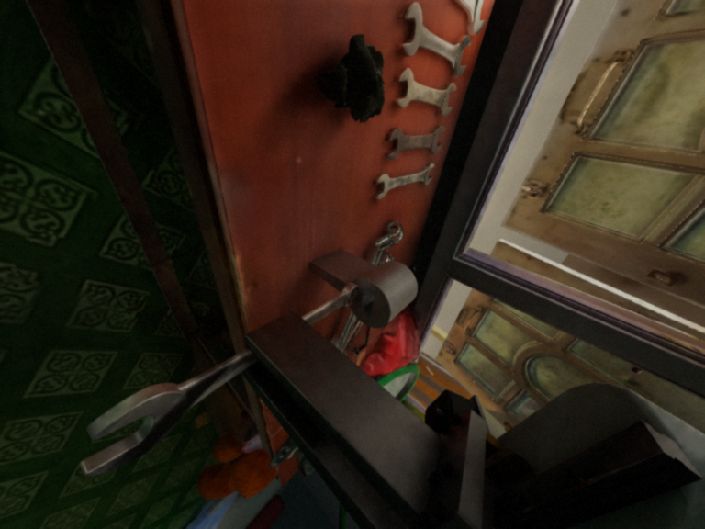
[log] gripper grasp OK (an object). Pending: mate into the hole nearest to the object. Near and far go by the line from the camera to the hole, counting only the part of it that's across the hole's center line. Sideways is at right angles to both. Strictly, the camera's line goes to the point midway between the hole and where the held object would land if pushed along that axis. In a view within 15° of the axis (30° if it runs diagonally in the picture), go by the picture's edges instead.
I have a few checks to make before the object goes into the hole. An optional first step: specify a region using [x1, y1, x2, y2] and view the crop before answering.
[260, 230, 380, 350]
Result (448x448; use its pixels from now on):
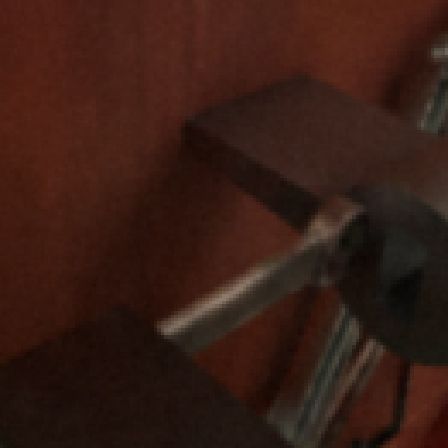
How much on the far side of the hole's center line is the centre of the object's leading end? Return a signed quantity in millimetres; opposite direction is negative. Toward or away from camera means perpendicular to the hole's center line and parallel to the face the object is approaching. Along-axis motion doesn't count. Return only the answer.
+1
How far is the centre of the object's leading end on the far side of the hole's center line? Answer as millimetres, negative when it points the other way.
+1
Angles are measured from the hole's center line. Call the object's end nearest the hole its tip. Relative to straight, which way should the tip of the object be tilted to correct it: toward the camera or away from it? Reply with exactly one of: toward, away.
toward
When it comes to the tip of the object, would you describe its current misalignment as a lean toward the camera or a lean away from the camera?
Away
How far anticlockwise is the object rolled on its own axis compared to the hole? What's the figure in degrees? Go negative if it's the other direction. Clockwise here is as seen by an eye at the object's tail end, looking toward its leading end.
-2
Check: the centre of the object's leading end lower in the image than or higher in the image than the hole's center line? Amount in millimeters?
higher, 14 mm
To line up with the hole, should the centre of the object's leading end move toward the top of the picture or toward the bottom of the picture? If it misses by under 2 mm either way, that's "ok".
down
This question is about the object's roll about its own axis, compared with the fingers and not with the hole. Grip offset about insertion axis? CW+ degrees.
-8°
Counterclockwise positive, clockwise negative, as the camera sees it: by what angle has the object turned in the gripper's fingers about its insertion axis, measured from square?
8°
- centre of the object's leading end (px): (355, 228)
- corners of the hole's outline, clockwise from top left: (389, 223), (428, 247), (409, 328), (373, 302)
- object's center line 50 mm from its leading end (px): (212, 317)
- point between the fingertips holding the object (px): (28, 403)
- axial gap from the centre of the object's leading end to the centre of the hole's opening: 2 mm
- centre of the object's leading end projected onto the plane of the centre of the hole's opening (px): (360, 225)
